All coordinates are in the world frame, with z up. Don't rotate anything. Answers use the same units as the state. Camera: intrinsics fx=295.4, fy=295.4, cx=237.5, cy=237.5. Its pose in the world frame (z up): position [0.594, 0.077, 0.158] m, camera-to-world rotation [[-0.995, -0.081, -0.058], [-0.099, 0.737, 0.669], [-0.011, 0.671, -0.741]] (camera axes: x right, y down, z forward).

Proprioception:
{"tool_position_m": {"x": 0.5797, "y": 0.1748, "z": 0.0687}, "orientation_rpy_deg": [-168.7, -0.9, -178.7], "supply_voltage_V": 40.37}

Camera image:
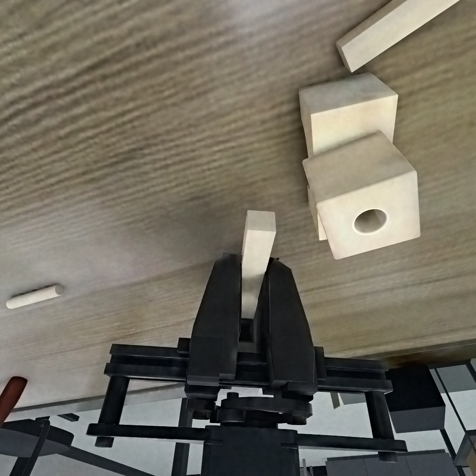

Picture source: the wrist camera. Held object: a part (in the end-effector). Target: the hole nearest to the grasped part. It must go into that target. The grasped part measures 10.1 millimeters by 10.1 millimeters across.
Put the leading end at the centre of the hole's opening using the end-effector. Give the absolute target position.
{"x": 0.5811, "y": 0.1796, "z": 0.0783}
